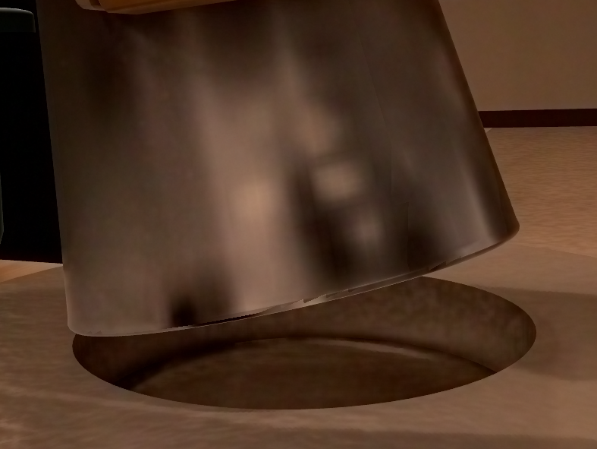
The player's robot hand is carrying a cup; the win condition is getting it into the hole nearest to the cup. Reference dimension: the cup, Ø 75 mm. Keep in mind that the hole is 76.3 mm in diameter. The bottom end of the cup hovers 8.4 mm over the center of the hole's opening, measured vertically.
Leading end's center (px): (291,275)
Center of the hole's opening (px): (300,323)
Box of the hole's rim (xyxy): [72, 269, 535, 409]
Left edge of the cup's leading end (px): (75,322)
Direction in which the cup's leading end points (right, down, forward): [0.22, 0.97, 0.08]
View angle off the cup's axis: 83.3°
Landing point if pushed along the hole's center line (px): (292,323)
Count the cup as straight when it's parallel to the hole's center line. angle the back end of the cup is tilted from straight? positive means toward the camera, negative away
-7.1°
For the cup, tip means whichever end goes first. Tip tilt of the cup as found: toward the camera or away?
As found, the tip is tilted 7.1° toward the camera.
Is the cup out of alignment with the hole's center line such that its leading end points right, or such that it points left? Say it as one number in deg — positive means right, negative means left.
10.3
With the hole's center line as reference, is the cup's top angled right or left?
Left
